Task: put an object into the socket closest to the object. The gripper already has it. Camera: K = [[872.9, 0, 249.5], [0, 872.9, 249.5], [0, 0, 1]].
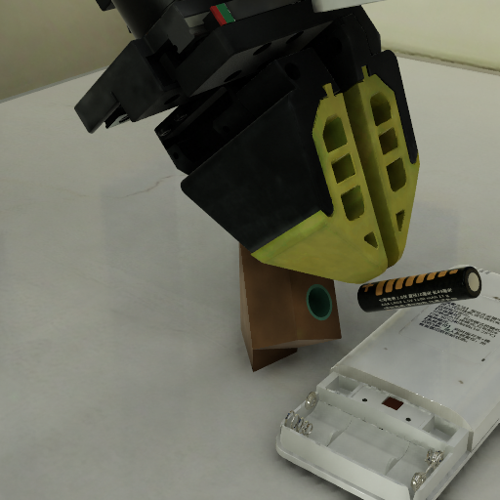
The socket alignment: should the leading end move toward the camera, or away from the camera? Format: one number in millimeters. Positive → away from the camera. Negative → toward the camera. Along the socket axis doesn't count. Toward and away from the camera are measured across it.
-1.6
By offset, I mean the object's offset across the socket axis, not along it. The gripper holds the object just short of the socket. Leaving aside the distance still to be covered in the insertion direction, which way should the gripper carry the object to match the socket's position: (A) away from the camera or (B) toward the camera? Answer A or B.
B
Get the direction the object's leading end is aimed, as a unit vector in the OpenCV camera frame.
[-0.67, 0.16, 0.72]
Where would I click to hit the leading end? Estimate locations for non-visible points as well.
(363,298)
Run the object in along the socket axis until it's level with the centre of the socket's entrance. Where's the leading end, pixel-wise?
(323,308)
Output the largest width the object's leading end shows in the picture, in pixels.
29 px
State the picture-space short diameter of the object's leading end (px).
18 px
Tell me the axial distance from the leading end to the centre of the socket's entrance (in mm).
19.3 mm
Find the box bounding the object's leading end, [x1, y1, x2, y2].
[354, 284, 372, 312]
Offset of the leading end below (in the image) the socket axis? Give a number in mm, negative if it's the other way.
2.6
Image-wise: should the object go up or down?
Up
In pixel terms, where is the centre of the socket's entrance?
(319,302)
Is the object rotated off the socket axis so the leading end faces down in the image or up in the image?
up
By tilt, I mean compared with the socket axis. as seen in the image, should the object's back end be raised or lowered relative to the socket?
it should be raised.
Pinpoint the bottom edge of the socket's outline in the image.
(323,317)
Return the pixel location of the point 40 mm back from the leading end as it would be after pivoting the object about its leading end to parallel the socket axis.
(458,275)
